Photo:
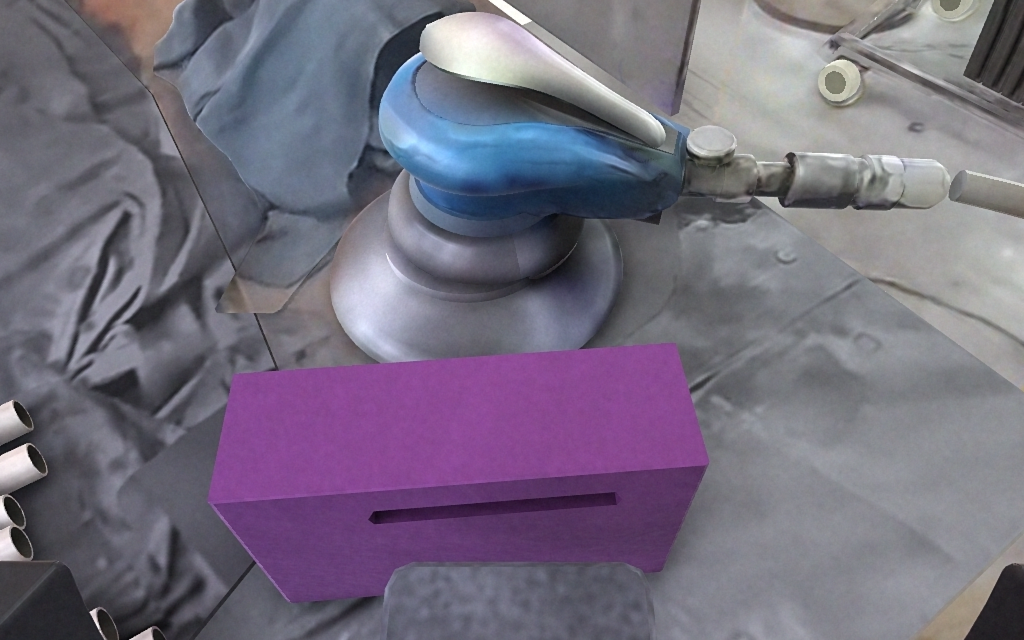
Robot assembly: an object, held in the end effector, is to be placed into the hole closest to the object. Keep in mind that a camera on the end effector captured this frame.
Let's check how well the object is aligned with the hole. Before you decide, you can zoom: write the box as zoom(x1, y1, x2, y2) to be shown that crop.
zoom(200, 80, 760, 640)
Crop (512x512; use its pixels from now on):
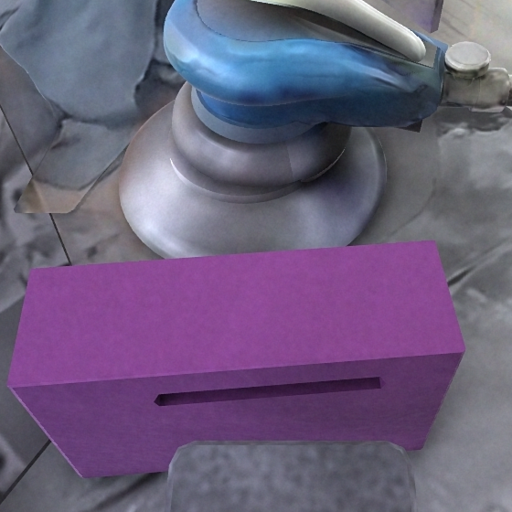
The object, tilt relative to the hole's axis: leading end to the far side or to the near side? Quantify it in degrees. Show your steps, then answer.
Leading end at [290, 440]
10 mm back along its center line: [290, 482]
If it were straight, that would be at [294, 481]
The difference has a component of 0.8 px to the far side
At about 1.3 px/mm, that's 0.8 / 1.3 = 0.6 mm
Its back end leans asin(0.6 / 10) = 3° that way, so its leading end points to the near side
Answer: near side, 3°
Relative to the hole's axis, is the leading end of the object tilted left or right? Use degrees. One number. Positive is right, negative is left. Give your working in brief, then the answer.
Leading end at [290, 440]
10 mm back along its center line: [290, 482]
If it were straight, that would be at [294, 481]
The difference has a component of 3.6 px left
At about 4.14 px/mm, that's 3.6 / 4.14 = 0.9 mm
Its back end leans asin(0.9 / 10) = 5° that way, so its leading end points right
Answer: 5
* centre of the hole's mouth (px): [270, 391]
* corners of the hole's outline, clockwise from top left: [150, 394], [386, 376], [383, 388], [155, 406]
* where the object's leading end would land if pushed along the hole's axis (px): [286, 387]
